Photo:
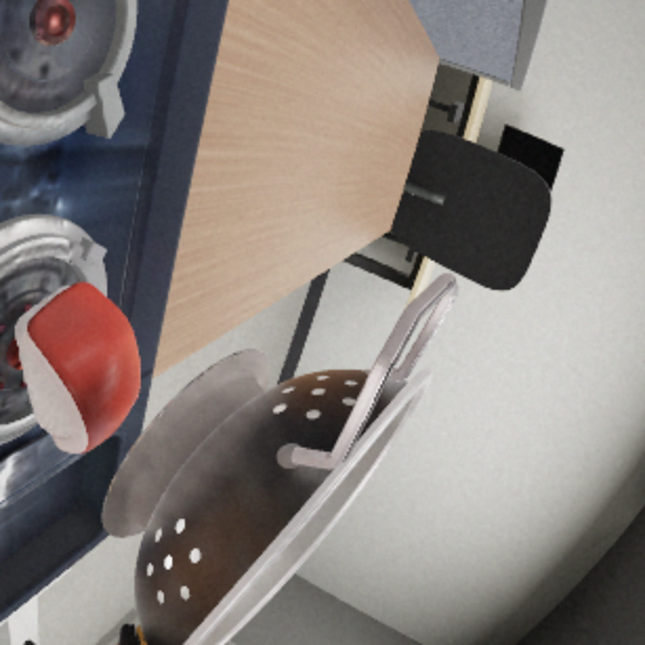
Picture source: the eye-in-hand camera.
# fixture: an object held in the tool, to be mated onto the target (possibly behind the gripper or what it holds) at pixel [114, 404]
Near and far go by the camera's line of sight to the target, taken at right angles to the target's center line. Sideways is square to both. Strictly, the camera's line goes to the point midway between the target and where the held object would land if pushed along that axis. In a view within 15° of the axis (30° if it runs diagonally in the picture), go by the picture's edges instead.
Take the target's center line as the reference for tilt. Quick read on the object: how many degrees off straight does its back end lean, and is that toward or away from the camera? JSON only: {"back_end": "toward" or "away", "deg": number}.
{"back_end": "toward", "deg": 2}

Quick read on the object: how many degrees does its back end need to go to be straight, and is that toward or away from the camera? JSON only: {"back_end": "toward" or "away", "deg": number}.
{"back_end": "away", "deg": 2}

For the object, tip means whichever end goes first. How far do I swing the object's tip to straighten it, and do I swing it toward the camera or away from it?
2°, toward the camera

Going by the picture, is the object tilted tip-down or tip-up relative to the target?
tip-up

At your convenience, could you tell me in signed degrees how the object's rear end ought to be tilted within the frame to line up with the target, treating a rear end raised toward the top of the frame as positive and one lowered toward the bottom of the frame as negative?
+9°

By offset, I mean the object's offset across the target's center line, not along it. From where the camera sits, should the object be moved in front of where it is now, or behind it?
behind

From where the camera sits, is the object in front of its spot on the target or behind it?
in front

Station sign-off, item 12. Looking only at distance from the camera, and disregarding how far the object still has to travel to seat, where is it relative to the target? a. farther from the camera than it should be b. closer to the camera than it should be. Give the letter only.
b
